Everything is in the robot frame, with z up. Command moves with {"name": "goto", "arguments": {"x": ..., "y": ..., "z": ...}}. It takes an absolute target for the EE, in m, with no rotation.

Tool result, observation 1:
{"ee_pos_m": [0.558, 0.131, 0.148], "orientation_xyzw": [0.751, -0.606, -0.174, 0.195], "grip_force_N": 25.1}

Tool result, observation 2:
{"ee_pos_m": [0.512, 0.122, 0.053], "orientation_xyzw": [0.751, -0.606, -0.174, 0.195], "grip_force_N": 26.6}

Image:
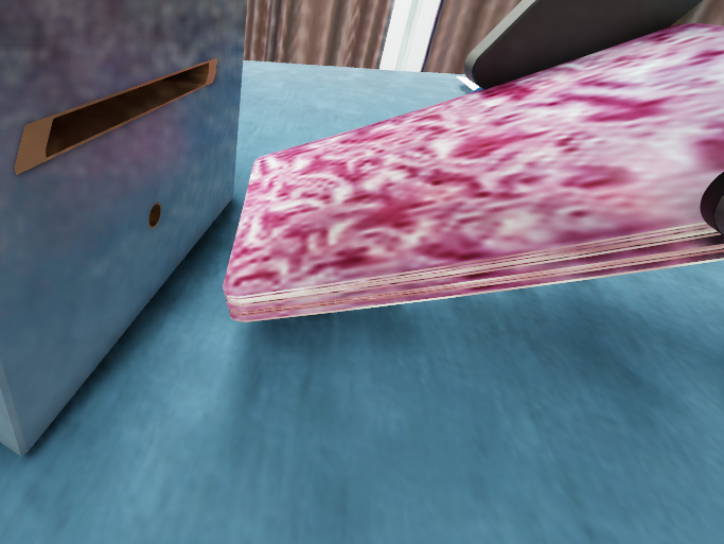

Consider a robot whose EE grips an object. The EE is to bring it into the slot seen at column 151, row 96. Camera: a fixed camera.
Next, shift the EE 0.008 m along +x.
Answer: {"name": "goto", "arguments": {"x": 0.520, "y": 0.122, "z": 0.053}}

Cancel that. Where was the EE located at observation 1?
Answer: [0.558, 0.131, 0.148]
